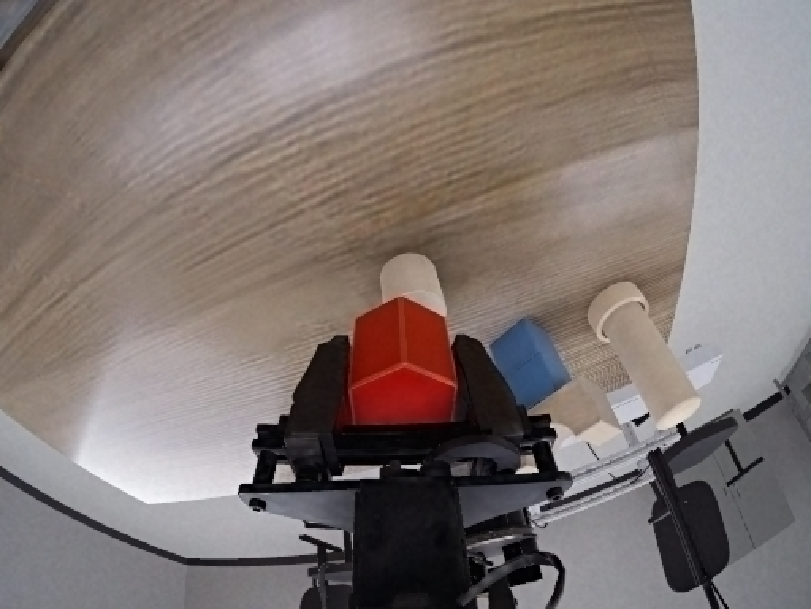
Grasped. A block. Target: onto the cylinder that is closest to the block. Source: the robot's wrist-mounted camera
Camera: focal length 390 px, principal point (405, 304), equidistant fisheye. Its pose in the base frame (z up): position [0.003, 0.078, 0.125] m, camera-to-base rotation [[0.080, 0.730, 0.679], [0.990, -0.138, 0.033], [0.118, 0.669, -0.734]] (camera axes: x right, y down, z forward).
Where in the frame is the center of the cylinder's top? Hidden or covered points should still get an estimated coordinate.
(416, 315)

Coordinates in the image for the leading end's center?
(400, 336)

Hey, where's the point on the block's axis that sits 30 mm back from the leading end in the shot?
(402, 387)

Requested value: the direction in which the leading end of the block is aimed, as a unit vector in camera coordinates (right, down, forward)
[-0.04, -0.58, 0.81]

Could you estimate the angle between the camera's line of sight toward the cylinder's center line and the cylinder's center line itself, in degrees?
45°

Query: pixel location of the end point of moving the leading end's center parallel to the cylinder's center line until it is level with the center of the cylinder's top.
(397, 320)

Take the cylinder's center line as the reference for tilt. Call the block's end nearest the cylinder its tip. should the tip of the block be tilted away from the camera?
no

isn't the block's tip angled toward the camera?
no

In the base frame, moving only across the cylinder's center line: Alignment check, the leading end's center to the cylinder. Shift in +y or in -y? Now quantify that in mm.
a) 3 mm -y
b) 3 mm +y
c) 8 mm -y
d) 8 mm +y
d

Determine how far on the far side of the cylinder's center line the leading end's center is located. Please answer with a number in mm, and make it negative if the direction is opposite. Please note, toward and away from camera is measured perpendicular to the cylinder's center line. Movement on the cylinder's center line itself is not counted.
1

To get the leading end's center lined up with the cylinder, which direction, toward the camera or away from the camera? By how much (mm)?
toward, 1 mm

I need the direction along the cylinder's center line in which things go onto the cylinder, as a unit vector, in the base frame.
[0.00, 0.00, -1.00]

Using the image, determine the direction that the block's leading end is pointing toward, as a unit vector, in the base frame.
[0.13, 0.07, -0.99]

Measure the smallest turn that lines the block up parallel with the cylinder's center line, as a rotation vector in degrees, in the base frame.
[-4, 7, 0]

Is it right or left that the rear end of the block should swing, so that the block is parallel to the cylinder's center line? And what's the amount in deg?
right, 3°

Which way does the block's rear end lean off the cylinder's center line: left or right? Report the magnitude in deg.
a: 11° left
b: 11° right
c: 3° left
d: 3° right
c
